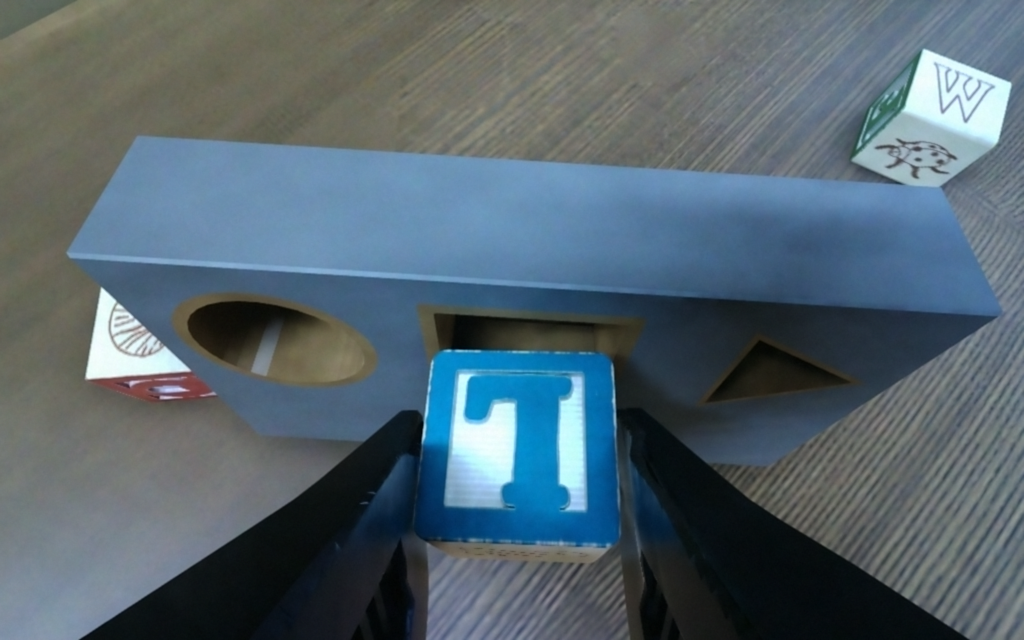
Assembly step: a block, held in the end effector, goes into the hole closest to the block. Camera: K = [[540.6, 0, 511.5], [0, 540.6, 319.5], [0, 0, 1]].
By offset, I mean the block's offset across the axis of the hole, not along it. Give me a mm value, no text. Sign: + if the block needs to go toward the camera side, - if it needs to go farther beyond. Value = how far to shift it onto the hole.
4.1
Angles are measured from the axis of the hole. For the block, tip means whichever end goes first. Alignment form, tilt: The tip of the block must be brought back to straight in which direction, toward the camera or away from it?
The tip must be brought back 3° away from the camera.
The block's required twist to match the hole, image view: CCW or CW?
CW
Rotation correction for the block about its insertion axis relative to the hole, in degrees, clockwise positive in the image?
+5
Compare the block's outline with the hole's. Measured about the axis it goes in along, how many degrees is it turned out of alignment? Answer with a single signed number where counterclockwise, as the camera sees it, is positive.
+5 degrees
